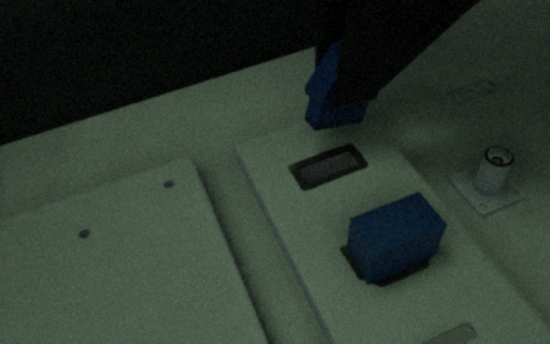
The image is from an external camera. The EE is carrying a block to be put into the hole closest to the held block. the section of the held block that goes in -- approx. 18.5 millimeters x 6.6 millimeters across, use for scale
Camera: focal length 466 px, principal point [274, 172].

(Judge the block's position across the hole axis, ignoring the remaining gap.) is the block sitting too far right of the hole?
yes
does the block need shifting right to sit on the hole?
no
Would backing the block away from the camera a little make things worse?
Yes
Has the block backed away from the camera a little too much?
Yes
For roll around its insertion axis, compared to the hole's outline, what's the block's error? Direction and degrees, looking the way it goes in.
Counterclockwise 3.8°
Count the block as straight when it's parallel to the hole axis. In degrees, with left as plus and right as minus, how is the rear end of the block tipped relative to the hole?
-12.7°
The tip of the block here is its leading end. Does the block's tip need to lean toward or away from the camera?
It needs to lean away from the camera.
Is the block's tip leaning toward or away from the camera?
It's leaning toward the camera.
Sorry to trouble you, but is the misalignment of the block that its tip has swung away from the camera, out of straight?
No
